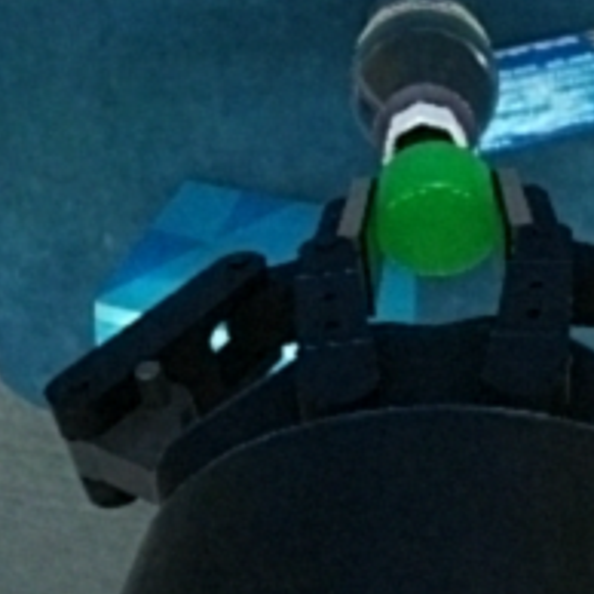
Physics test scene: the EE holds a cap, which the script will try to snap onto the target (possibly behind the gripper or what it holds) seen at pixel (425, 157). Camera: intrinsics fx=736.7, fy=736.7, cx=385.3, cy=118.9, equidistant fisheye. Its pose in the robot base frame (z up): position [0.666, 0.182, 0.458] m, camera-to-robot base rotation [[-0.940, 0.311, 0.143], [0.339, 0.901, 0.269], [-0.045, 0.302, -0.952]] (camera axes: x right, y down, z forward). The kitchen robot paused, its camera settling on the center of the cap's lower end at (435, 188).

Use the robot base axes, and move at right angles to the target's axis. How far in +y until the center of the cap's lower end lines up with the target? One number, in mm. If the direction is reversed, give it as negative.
-0.8
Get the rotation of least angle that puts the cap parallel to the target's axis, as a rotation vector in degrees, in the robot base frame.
[14, -4, 0]
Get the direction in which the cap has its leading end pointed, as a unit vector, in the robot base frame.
[-0.07, -0.25, -0.97]
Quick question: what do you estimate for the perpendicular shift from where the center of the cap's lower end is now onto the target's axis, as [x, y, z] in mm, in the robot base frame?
[2.3, -0.8, 0.0]
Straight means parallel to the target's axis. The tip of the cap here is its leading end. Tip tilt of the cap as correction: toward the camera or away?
As correction, the tip should be tilted 15° away from the camera.
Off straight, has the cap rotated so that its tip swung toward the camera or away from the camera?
Toward the camera
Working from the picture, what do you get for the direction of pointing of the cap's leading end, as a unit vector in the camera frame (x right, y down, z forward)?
[0.02, -0.53, 0.84]
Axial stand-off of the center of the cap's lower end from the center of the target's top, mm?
Unclear from this far: about 18 to 41 mm. A closer look would help.
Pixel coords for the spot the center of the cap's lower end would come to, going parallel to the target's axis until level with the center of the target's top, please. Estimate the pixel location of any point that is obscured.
(433, 157)
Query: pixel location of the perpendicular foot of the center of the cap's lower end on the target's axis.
(426, 188)
